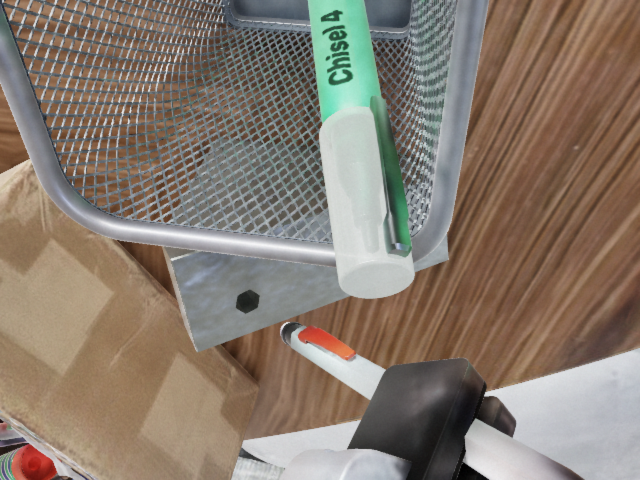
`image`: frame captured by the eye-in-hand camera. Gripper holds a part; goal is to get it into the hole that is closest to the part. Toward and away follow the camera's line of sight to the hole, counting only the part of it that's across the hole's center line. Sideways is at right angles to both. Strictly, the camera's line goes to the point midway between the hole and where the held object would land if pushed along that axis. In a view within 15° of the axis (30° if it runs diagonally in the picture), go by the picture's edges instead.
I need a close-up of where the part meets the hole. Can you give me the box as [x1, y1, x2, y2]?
[210, 270, 350, 410]
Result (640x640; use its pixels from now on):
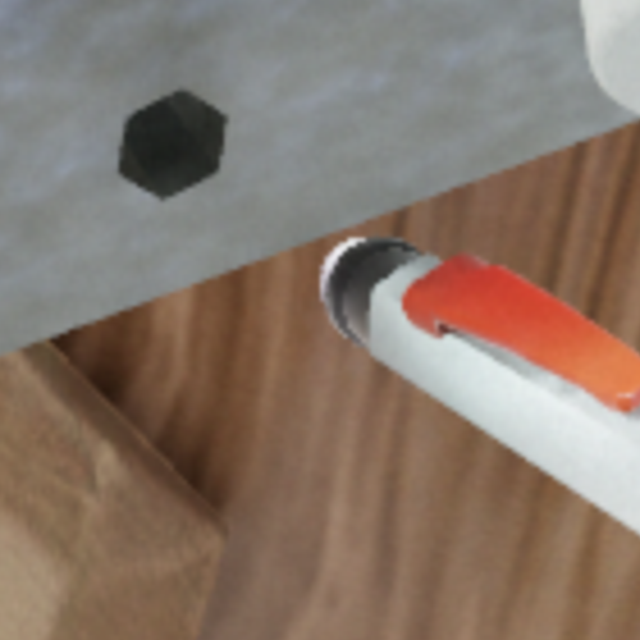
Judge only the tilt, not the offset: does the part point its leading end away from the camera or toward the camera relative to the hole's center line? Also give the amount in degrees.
away, 14.1 degrees
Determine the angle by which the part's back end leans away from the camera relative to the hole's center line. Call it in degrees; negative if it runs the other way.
-14.1
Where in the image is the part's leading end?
x=359, y=280
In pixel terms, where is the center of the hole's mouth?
x=172, y=144
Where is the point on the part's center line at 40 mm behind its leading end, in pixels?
x=604, y=428
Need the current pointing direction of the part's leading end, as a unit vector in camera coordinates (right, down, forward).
[-0.40, -0.07, 0.91]
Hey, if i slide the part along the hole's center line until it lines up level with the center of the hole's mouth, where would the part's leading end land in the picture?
x=239, y=123
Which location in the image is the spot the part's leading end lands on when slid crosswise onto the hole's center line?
x=286, y=306
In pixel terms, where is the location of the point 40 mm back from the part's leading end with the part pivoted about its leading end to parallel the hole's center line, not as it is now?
x=609, y=605
